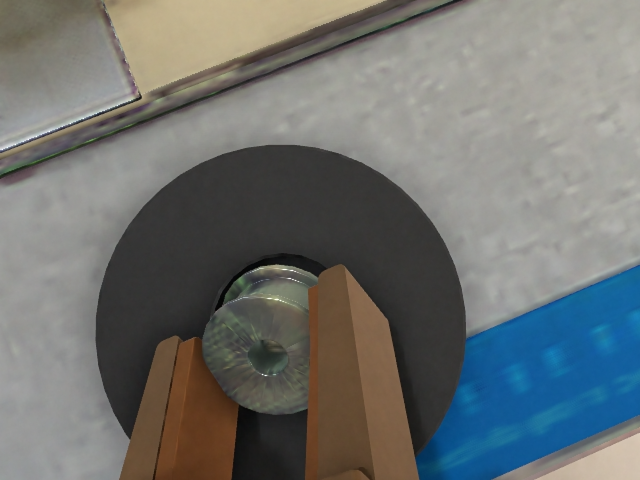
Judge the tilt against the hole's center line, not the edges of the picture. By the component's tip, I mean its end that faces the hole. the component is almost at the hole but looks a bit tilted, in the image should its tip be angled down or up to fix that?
its tip should be angled down.

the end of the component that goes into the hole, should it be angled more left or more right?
left

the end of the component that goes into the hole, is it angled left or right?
right

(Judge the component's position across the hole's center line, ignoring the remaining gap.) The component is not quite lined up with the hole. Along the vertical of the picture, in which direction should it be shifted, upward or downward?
Downward

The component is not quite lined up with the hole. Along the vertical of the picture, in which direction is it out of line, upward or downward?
Upward
